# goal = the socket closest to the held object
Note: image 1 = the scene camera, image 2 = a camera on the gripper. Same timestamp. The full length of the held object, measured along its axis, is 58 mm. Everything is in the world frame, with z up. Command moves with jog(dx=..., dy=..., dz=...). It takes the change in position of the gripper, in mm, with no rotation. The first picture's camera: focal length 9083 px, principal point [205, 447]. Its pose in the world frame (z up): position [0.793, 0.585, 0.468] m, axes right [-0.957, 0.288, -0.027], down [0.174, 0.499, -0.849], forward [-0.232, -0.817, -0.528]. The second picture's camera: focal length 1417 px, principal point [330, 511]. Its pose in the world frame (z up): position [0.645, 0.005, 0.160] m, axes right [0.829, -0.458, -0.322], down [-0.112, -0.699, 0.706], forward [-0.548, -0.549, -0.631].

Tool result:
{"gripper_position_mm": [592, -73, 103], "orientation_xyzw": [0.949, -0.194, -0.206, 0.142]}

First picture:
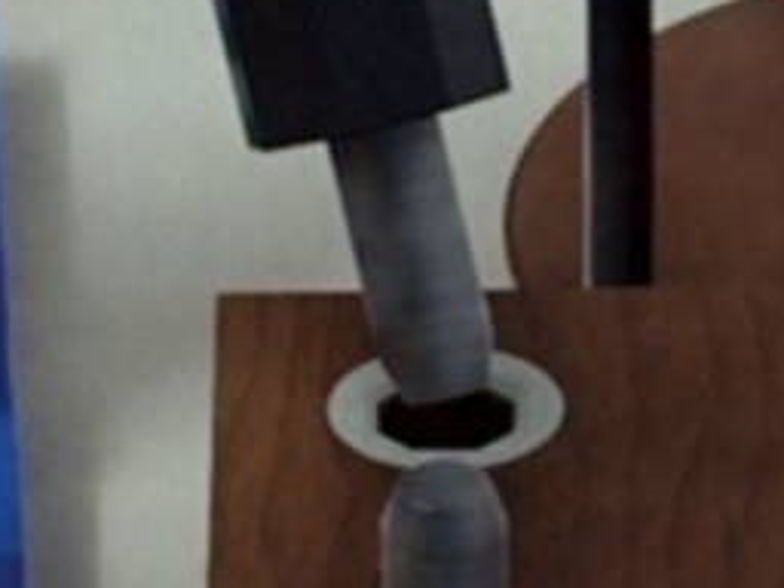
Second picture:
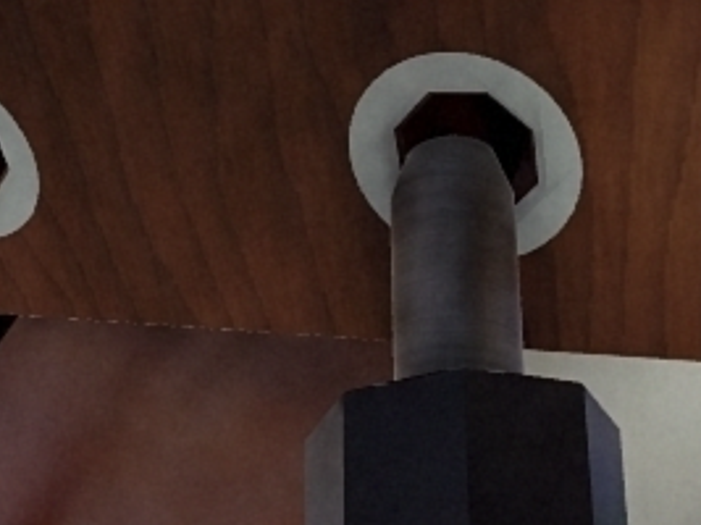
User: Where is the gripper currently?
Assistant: [592, -73, 103]

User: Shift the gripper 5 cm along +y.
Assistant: jog(dx=0, dy=50, dz=0)
